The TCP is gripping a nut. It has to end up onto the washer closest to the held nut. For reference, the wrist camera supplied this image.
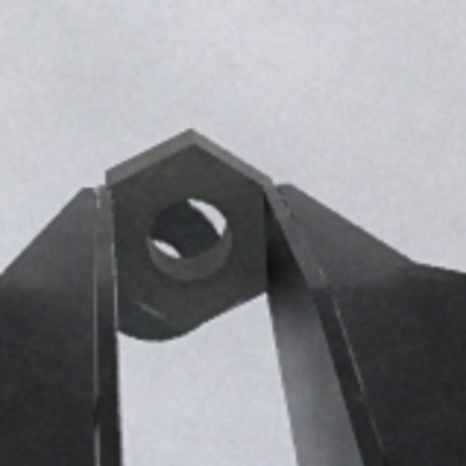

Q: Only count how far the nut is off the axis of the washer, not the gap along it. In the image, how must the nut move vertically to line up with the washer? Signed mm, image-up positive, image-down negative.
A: -5.5 mm
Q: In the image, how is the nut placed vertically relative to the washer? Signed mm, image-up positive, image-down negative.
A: +5.5 mm
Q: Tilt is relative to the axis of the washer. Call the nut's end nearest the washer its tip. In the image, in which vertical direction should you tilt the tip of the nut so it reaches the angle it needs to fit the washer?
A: Down
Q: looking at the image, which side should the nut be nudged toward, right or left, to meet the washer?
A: left
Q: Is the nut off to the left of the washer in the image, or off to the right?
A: It's off to the right.
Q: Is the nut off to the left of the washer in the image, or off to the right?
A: It's off to the right.
